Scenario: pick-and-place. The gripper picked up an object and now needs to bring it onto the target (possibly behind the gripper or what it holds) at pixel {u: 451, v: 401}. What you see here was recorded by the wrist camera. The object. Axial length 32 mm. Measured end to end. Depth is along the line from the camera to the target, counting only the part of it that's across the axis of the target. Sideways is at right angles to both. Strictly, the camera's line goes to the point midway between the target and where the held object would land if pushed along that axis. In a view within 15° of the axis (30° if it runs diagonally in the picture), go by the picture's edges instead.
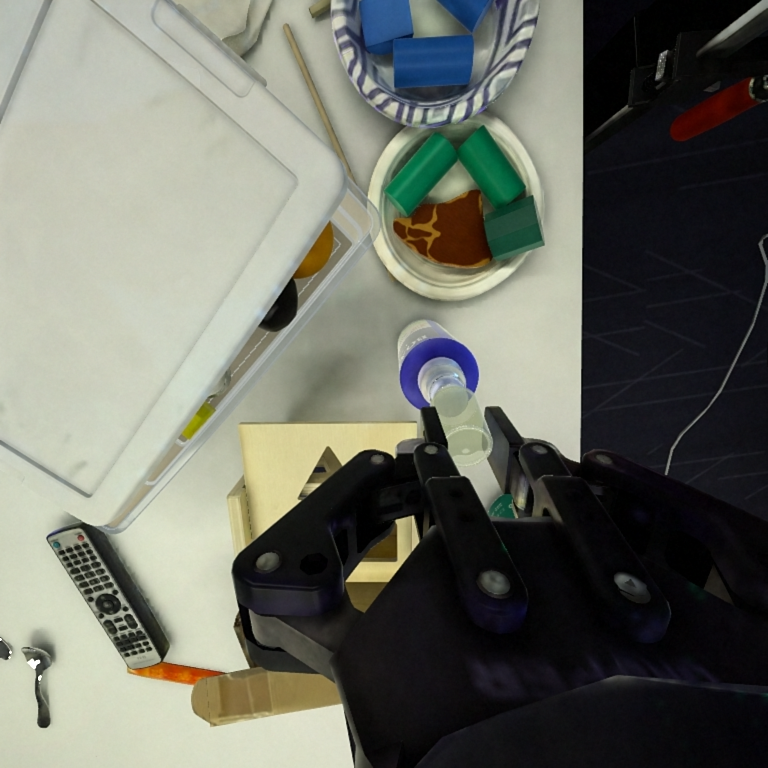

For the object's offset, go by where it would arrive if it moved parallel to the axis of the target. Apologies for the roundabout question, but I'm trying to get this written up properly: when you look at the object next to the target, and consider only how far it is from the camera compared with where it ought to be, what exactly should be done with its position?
Move it closer to the camera
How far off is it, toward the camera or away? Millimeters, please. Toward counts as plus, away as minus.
-2 mm
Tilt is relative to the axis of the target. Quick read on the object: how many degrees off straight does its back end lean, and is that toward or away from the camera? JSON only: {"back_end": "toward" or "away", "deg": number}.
{"back_end": "away", "deg": 12}
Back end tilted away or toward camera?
away
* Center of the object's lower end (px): x=453, y=406
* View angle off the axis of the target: 20°
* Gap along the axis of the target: 3 mm
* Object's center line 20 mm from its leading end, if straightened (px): x=461, y=421
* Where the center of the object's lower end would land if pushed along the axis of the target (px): x=452, y=404
